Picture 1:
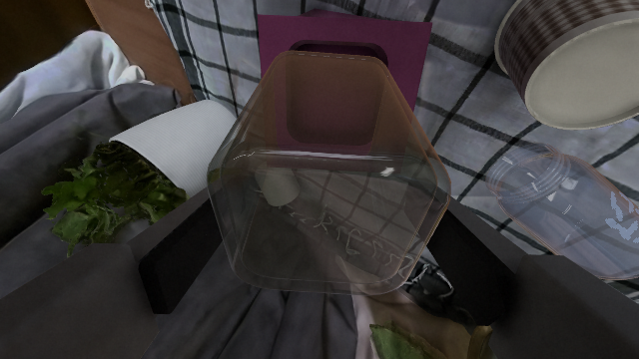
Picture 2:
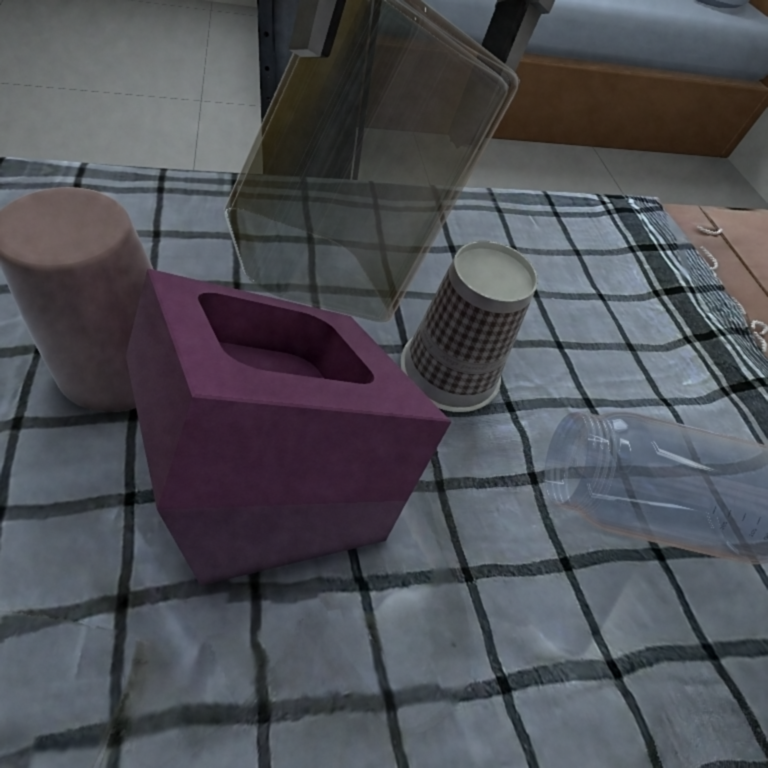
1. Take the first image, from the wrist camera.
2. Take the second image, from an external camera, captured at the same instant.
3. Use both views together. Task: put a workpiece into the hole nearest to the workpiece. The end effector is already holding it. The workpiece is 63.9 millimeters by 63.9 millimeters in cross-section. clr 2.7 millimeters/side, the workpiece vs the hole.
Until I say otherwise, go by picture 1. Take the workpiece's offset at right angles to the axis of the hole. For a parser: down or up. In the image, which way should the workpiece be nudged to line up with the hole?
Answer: up

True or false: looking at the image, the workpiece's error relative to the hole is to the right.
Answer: False

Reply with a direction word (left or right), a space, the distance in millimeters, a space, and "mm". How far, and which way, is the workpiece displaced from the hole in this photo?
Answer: left 6 mm

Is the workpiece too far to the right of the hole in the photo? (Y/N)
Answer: N

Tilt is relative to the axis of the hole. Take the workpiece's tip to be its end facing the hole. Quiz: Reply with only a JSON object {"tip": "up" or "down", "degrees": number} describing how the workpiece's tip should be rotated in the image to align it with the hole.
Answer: {"tip": "down", "degrees": 12}
